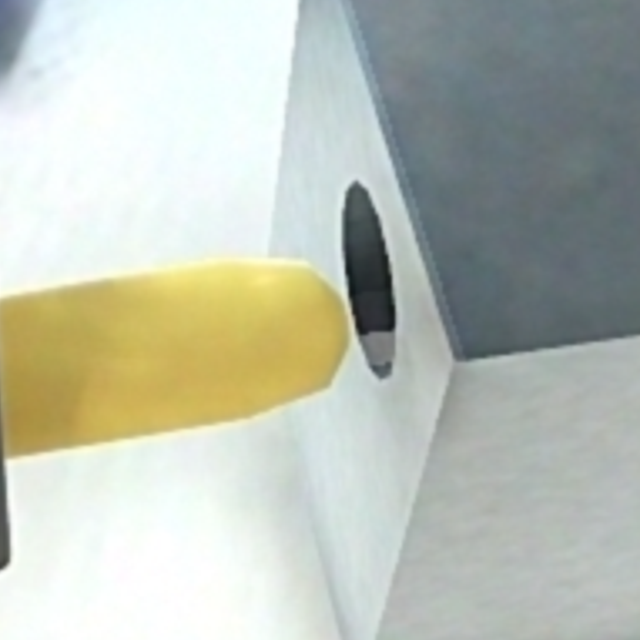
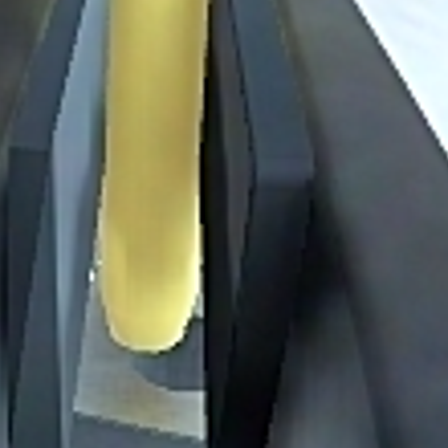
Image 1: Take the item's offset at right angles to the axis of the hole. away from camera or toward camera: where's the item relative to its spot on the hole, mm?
toward camera, 4.7 mm
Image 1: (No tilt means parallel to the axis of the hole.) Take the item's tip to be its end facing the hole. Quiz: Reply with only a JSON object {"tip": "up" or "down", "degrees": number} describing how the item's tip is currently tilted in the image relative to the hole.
{"tip": "up", "degrees": 2}
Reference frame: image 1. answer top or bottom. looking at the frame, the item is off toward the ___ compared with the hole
bottom
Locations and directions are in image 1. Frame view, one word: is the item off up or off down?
down
